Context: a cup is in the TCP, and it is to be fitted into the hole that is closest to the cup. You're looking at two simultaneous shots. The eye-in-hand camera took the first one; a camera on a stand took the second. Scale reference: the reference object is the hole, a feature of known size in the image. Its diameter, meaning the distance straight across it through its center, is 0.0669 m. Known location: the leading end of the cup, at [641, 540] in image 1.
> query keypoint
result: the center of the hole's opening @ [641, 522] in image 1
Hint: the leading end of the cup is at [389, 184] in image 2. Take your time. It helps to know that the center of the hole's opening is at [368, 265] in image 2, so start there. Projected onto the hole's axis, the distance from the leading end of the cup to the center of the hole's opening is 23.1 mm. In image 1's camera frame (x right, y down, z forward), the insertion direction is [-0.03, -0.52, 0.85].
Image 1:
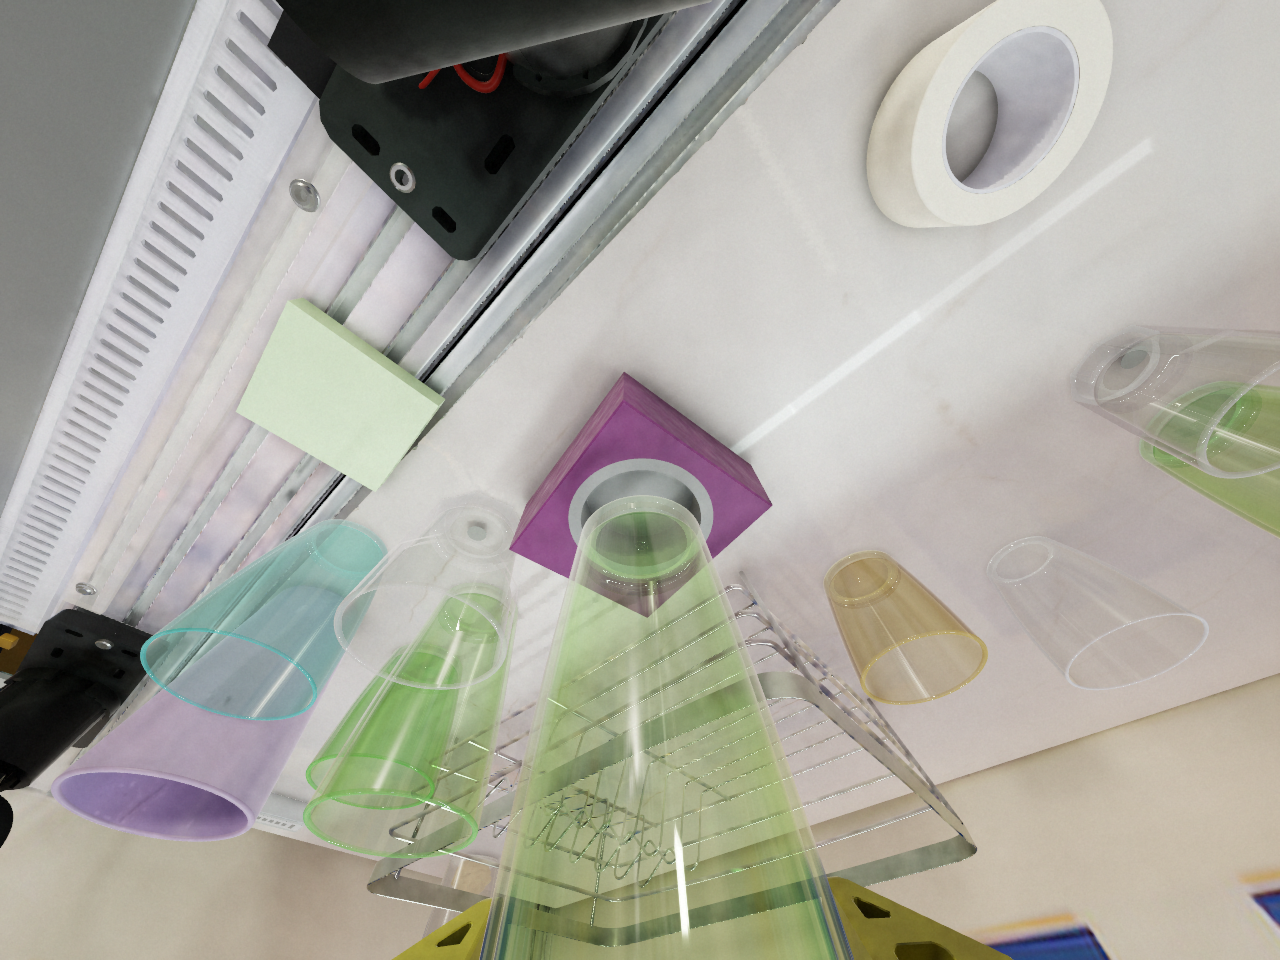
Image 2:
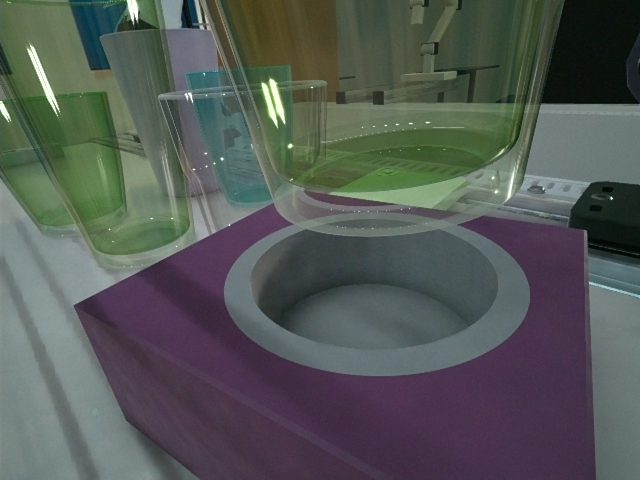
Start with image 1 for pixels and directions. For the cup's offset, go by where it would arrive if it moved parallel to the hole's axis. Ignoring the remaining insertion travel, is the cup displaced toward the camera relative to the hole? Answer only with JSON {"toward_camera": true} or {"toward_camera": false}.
{"toward_camera": true}
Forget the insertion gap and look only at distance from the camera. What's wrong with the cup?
Too close to the camera.
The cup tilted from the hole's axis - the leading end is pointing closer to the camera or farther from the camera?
Closer
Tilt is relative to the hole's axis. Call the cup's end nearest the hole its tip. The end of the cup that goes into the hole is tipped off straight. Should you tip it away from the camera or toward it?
away
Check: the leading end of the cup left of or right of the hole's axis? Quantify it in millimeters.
Left, 0.4 mm
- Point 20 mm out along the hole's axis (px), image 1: [642, 545]
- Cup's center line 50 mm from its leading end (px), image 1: [646, 630]
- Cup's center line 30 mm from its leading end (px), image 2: [379, 55]
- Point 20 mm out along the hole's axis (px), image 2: [367, 198]
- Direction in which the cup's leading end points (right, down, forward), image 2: [0.16, 0.88, 0.45]
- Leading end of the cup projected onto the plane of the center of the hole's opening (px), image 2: [388, 261]
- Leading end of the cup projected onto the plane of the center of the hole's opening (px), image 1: [639, 513]
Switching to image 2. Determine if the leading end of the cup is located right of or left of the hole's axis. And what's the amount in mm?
Right, 5.8 mm
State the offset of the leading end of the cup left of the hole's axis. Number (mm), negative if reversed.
-5.8
